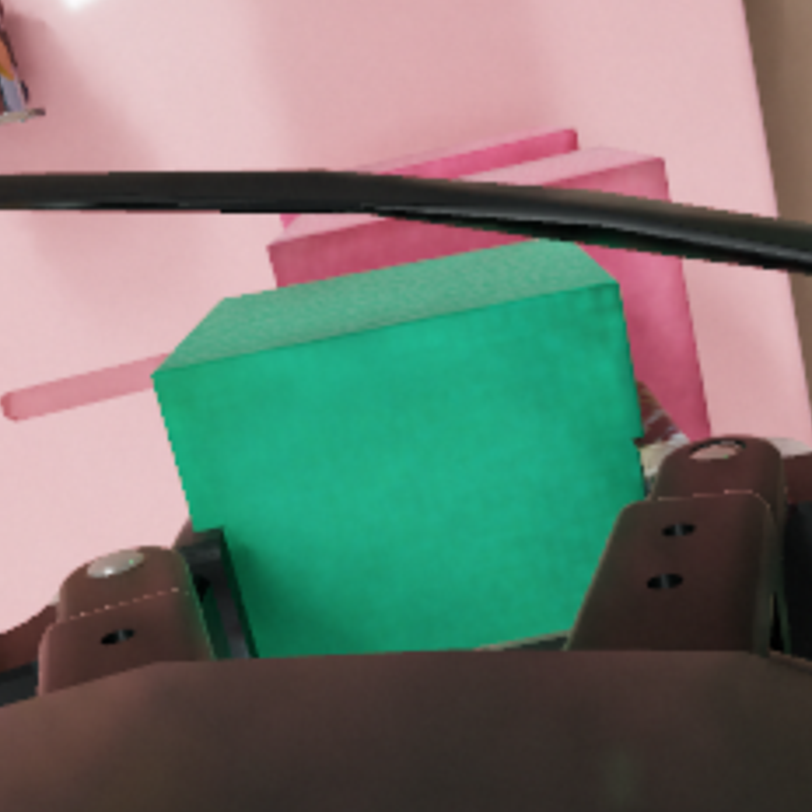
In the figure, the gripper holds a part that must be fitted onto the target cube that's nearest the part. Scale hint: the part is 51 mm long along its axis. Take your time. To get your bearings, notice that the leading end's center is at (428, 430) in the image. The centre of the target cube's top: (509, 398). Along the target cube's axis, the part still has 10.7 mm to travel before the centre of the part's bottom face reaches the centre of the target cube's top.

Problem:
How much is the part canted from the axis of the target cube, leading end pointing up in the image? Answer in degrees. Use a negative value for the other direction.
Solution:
0
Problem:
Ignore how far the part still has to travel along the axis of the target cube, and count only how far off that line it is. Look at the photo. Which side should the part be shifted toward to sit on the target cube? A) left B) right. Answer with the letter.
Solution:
B
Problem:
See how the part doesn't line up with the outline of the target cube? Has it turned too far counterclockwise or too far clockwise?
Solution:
clockwise
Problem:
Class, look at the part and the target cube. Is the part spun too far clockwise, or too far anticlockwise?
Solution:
clockwise
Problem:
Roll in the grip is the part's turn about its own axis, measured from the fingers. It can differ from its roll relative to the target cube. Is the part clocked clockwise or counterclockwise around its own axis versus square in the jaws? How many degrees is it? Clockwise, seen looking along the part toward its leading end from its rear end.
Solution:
clockwise, 1°
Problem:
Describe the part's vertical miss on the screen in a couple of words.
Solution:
Too far down
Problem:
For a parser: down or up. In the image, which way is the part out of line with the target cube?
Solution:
down
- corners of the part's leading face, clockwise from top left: (218, 298), (567, 232), (620, 550), (299, 614)
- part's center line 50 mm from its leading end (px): (435, 546)
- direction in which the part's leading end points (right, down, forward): [-0.09, -0.29, 0.95]
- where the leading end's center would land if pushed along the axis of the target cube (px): (428, 413)
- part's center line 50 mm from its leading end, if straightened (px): (429, 545)
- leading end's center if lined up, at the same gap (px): (513, 414)
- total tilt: 1°
